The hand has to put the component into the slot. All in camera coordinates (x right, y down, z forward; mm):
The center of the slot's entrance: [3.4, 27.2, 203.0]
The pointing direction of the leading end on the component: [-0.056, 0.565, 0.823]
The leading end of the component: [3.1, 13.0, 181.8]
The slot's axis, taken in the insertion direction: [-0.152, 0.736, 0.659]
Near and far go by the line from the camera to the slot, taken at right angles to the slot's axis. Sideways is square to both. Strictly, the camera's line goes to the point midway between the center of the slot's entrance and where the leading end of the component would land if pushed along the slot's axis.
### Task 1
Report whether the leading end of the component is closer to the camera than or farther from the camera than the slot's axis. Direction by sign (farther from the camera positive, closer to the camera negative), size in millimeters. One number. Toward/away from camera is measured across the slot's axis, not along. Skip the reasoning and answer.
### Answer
-6.9
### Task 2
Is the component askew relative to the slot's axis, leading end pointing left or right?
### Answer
Right
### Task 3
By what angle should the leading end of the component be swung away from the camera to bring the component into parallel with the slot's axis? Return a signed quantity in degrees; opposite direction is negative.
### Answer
-14
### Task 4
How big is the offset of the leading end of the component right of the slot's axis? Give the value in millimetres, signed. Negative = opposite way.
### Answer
-2.8
